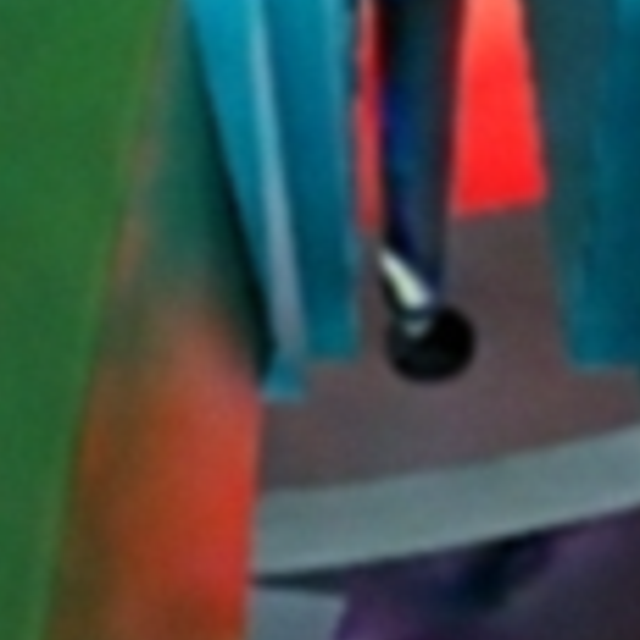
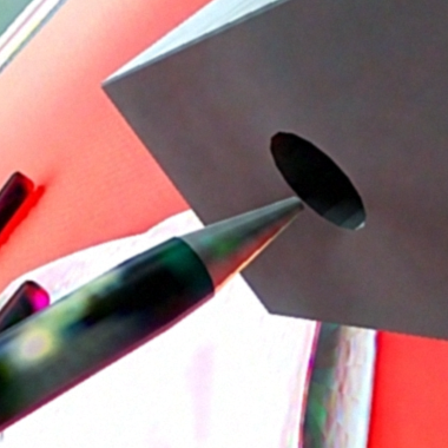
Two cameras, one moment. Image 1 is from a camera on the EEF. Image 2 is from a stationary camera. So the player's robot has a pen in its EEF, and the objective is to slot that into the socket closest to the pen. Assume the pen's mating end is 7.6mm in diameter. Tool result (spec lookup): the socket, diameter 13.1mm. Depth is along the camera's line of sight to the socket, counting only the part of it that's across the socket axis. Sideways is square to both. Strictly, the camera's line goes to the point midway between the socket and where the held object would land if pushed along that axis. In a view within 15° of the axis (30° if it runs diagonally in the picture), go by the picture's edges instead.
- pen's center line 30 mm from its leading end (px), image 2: x=63, y=343
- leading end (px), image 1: x=414, y=331
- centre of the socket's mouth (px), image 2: x=316, y=180
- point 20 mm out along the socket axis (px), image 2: x=179, y=290
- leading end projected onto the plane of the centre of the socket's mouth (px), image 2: x=326, y=181
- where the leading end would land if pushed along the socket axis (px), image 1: x=415, y=343
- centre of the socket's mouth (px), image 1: x=429, y=342
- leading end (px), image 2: x=298, y=203
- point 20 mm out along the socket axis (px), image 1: x=428, y=277
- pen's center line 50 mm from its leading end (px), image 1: x=416, y=182
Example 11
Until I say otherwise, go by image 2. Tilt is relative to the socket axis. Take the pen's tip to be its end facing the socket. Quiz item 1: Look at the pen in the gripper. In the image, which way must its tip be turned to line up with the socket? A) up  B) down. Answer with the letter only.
A
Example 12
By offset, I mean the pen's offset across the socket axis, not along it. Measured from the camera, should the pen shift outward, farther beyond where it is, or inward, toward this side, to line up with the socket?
Outward
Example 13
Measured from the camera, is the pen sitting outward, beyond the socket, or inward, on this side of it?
Inward
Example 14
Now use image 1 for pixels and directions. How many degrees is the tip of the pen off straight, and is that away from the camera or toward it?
7°, away from the camera
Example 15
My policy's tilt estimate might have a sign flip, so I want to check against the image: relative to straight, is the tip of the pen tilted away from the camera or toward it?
The tip is tilted away from the camera.
